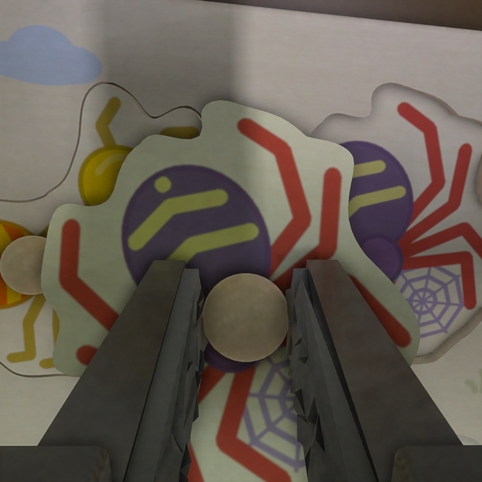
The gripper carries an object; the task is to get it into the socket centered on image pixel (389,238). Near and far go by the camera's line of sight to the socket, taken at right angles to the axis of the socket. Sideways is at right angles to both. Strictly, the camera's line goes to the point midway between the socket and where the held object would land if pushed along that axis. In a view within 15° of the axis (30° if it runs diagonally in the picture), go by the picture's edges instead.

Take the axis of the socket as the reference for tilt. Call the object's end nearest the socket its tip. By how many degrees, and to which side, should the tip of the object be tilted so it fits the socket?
12.1° to the right
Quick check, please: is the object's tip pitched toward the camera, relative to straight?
No
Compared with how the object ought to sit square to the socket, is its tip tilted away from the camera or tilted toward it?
Away from the camera
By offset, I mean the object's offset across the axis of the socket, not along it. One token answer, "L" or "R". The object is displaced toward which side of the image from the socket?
L
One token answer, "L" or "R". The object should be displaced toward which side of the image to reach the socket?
R
